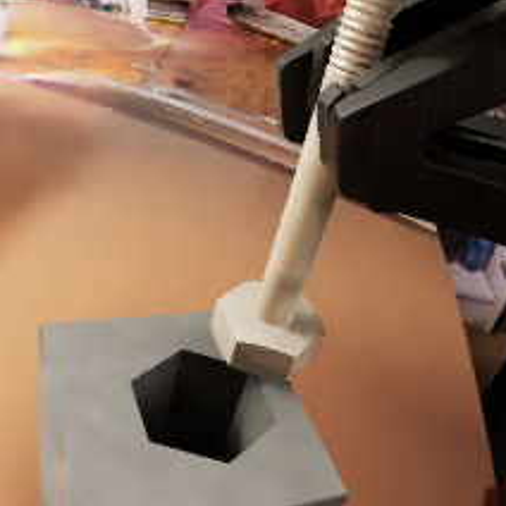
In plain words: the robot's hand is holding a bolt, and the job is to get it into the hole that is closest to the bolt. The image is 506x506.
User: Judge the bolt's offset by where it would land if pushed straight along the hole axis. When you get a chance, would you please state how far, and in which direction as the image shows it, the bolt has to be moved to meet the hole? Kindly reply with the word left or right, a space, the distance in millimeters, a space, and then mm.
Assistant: left 5.4 mm
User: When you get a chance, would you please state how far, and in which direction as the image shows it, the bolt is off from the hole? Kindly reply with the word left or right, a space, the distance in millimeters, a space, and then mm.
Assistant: right 5.4 mm
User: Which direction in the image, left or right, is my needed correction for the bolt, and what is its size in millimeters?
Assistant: Left, 5.4 mm
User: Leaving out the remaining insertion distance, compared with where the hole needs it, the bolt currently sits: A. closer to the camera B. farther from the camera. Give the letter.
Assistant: B
